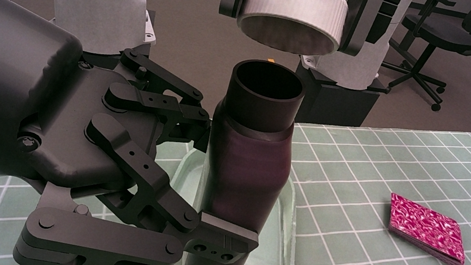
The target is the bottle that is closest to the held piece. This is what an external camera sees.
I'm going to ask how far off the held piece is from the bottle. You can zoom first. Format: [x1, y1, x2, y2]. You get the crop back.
[200, 0, 370, 170]
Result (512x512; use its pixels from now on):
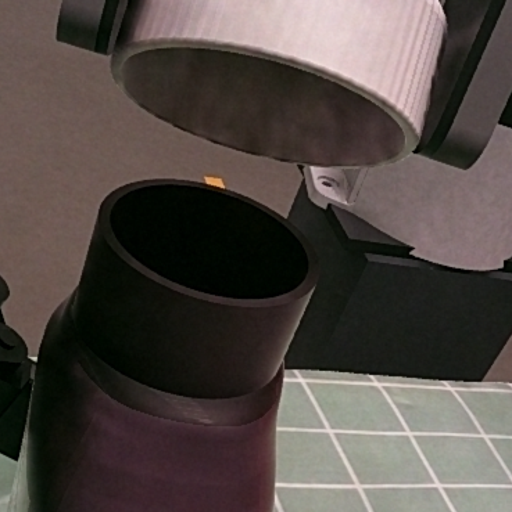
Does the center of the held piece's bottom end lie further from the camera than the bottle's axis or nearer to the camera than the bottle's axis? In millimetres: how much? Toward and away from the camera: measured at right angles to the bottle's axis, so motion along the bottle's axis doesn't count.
Nearer, 5.1 mm
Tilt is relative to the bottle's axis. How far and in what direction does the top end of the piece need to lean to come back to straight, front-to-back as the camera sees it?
38.5° toward the camera
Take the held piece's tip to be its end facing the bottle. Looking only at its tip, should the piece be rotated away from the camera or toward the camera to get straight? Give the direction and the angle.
Away from the camera, 38.5°
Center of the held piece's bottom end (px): (258, 113)
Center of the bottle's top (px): (210, 236)
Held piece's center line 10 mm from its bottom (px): (280, 40)
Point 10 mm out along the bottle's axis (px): (231, 178)
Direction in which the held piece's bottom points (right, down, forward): [-0.28, 0.96, 0.02]
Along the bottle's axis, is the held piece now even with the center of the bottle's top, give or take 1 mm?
No
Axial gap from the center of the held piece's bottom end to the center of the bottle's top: 22.3 mm
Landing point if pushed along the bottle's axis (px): (208, 253)
